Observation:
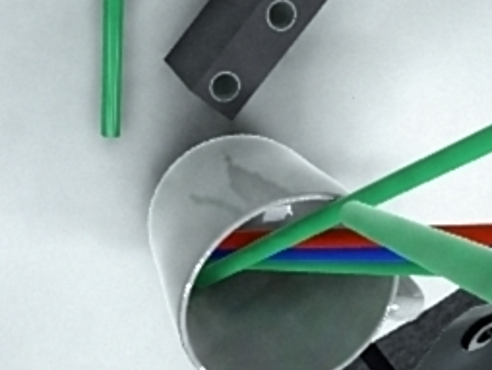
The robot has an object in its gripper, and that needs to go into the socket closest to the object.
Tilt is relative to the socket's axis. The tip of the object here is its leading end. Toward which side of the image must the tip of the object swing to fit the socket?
Left
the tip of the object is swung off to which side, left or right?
right
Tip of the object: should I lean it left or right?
Left.
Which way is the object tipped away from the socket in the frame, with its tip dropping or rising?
dropping
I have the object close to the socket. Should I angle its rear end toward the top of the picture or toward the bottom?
Bottom
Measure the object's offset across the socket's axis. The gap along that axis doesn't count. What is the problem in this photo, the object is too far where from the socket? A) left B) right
B
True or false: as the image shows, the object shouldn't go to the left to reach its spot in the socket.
False
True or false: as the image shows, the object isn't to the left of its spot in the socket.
True
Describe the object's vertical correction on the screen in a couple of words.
Move it up
